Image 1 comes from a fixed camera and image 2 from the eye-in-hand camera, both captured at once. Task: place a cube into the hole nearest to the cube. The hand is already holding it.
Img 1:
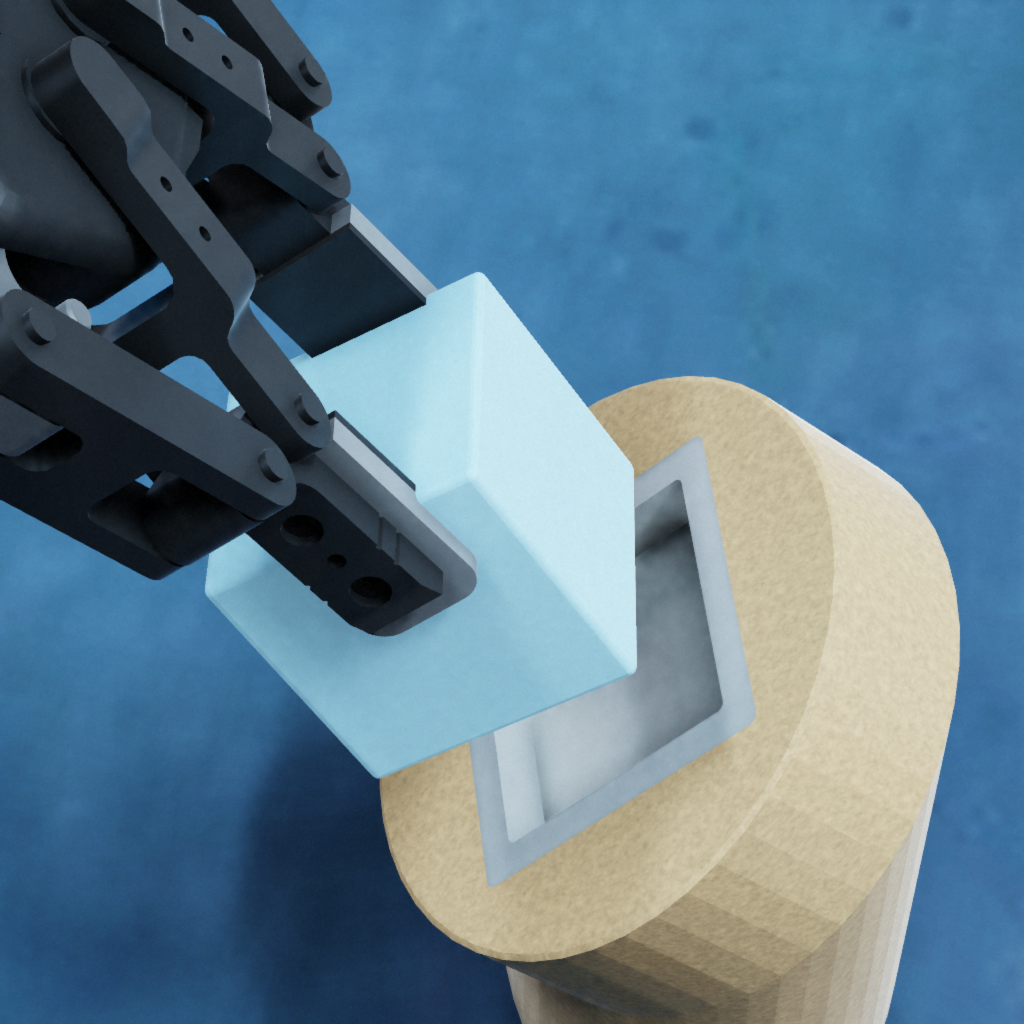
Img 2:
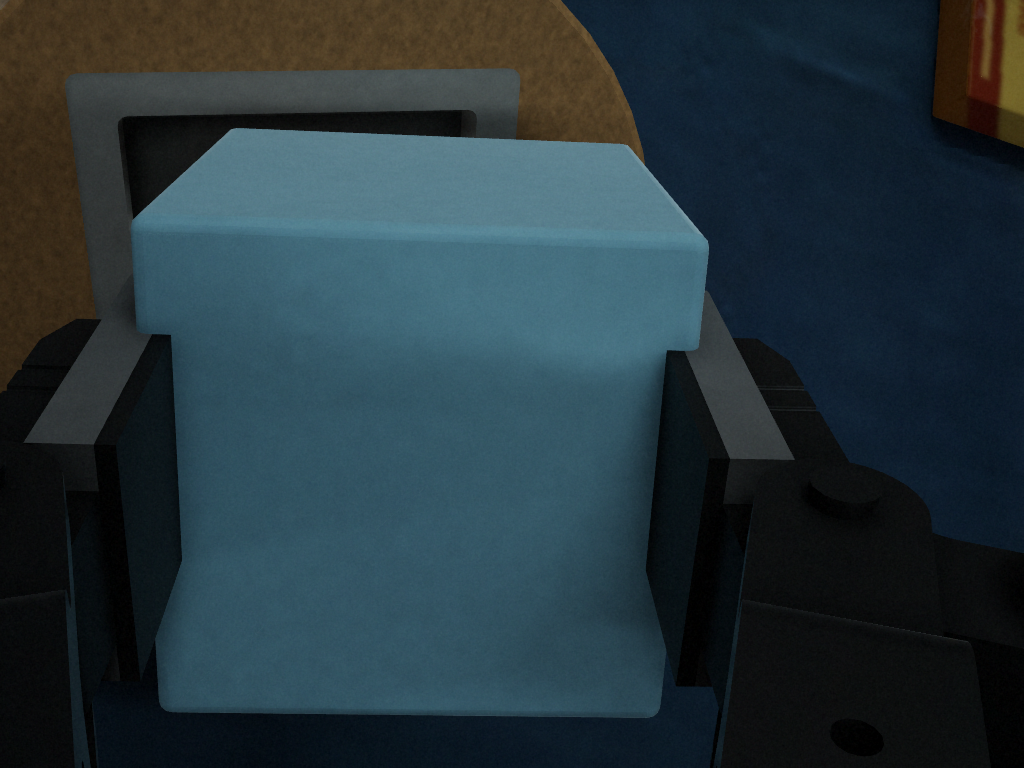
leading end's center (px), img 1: [508, 622]
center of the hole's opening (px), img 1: [595, 659]
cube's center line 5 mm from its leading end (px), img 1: [492, 603]
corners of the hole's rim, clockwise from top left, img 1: [478, 616], [680, 476], [724, 707], [509, 845]
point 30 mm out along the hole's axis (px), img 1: [476, 596]
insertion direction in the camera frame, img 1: [0.69, 0.39, 0.60]
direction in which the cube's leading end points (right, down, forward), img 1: [0.52, 0.64, 0.57]
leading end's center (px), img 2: [426, 327]
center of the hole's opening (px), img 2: [306, 270]
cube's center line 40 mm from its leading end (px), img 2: [420, 449]
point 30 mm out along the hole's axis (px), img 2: [327, 377]
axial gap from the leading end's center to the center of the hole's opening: 33 mm
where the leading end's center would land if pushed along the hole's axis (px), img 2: [389, 215]
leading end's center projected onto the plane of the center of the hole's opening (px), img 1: [641, 693]

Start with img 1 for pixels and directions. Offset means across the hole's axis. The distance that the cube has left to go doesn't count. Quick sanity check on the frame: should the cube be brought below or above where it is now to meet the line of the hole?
Above

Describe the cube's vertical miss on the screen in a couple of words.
Too far down

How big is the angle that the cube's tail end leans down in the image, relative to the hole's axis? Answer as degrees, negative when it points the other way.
-17

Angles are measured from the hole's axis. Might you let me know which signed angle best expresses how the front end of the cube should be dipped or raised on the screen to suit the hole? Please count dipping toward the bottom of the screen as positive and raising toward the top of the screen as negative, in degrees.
-17°

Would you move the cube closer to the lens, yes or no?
No

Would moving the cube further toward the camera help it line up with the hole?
No

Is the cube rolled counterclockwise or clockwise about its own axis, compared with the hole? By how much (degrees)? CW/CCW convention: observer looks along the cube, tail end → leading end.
clockwise, 1 deg

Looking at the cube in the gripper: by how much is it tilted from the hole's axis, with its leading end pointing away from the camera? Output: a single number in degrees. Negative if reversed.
0

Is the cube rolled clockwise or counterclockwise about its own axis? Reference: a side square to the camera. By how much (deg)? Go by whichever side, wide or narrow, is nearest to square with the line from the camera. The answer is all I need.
clockwise, 28 deg

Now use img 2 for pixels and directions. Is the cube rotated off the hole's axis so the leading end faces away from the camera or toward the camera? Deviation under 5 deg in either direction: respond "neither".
away

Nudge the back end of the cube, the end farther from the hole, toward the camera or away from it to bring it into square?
Away from it
